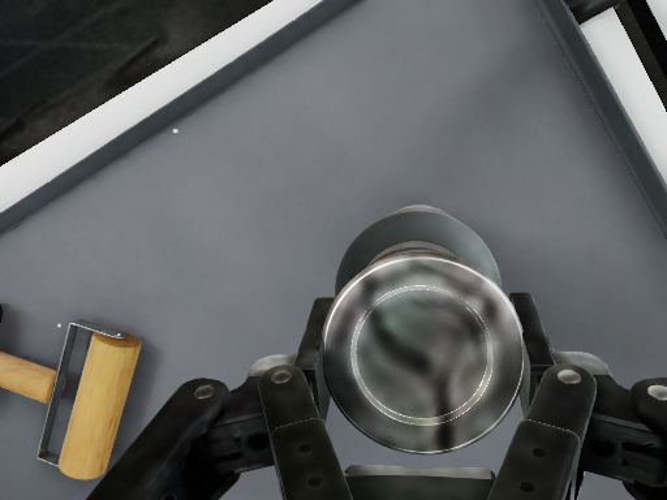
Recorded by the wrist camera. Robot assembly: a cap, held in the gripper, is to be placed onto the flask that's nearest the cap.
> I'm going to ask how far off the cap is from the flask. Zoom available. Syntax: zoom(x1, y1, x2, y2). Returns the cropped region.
zoom(310, 190, 580, 460)
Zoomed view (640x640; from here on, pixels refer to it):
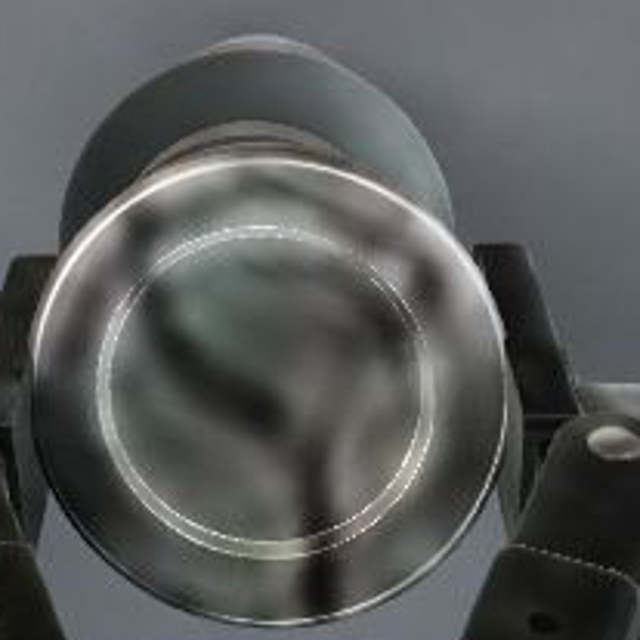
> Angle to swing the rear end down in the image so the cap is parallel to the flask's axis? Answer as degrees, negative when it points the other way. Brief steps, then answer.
Leading end at [264, 355]
20 mm back along its center line: [262, 387]
If it were straight, that would be at [263, 395]
The difference has a component of 8.1 px up in the image
At about 8.38 px/mm, that's 8.1 / 8.38 = 1.0 mm
Its rear end leans asin(1.0 / 20) = 3° that way, so its leading end points down in the image
Answer: 3
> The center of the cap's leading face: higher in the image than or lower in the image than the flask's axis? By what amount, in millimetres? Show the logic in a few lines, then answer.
Leading end at [264, 355], flask at [250, 295]
Gap along the axis ≈ 28.1 mm
Pushed straight on, it lands at [264, 311]
Its miss has a component of 16.2 px down in the image
Scale that way ≈ 6.57 px/mm
Offset = 16.2 / 6.57 = 2.5 mm
Answer: 2.5 mm lower
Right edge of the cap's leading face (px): [486, 363]
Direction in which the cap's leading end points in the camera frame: [0.15, -0.04, 0.99]
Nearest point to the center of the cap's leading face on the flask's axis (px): [247, 336]
